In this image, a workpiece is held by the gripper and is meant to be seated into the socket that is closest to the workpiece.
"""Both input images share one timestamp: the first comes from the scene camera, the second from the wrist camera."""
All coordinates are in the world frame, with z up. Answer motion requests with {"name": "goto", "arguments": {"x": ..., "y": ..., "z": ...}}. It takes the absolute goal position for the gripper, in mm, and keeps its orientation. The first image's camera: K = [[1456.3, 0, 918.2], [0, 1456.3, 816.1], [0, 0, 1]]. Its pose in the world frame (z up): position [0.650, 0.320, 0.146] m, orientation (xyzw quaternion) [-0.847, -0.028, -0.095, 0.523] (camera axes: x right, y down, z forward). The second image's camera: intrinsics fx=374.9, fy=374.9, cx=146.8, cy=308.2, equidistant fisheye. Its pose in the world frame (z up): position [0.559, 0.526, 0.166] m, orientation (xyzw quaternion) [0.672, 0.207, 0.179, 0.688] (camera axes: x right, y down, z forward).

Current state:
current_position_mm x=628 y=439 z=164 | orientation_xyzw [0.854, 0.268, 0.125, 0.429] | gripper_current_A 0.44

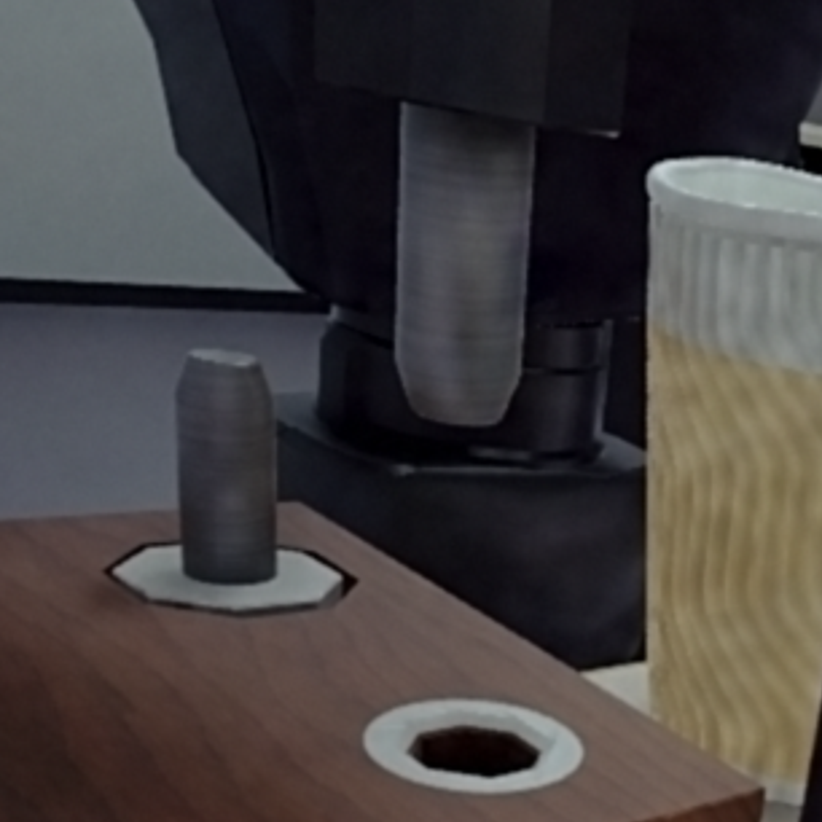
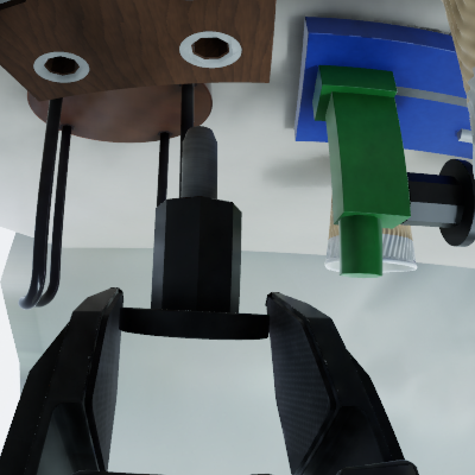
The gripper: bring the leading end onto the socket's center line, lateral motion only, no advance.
{"name": "goto", "arguments": {"x": 631, "y": 441, "z": 164}}
